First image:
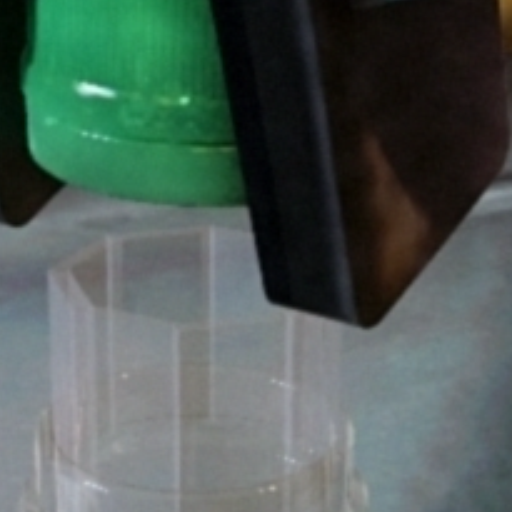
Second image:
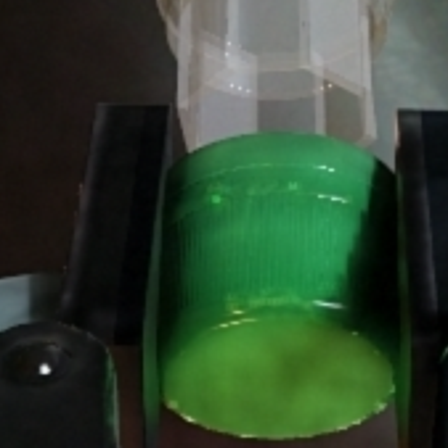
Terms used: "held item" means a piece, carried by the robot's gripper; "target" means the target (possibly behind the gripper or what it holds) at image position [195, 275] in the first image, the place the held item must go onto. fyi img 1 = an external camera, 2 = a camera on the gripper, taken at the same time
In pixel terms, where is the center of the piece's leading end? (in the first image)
(210, 149)
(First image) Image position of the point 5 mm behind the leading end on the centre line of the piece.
(211, 80)
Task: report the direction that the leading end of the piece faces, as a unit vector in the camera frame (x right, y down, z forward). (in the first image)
[-0.04, 0.92, 0.38]
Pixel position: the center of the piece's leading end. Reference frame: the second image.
(279, 205)
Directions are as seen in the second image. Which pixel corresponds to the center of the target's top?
(278, 122)
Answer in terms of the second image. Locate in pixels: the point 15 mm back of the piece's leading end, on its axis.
(279, 336)
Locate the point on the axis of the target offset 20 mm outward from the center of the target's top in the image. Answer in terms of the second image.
(280, 290)
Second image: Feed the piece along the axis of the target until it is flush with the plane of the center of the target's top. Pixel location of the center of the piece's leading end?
(278, 134)
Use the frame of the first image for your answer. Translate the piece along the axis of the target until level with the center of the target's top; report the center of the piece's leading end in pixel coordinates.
(210, 266)
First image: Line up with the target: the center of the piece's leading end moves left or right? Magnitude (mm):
Left, 1 mm
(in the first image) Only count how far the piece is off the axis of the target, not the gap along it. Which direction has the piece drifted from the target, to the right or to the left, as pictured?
It has drifted to the right.
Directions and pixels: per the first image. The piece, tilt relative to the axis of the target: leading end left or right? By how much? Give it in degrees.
Left, 1 degree
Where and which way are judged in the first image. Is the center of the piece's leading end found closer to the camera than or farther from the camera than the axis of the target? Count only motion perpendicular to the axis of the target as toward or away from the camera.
Farther
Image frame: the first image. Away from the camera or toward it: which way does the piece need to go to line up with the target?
toward
